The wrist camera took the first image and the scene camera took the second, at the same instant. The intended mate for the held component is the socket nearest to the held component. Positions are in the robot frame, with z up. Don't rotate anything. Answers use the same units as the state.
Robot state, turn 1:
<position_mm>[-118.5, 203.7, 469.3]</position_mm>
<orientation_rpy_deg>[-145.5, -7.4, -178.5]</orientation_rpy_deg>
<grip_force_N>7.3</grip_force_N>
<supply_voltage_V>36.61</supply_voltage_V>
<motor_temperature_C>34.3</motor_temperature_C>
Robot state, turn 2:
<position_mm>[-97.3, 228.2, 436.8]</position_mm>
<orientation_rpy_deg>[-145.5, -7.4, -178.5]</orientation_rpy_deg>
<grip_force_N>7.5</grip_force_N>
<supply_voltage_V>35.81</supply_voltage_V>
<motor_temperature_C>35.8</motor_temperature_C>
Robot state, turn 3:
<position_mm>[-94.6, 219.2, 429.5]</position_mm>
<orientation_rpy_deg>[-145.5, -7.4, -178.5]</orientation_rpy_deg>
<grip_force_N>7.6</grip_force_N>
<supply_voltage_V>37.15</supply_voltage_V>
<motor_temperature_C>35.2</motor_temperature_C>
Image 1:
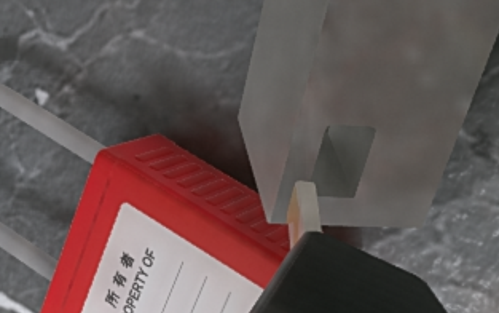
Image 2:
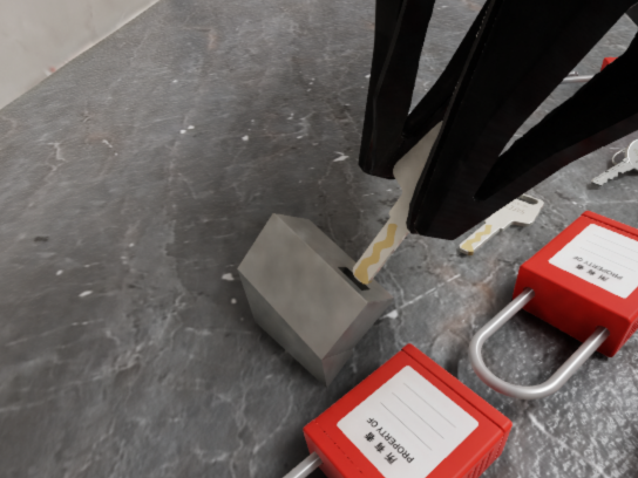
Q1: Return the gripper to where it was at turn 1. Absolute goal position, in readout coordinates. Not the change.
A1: [-118.5, 203.7, 469.3]
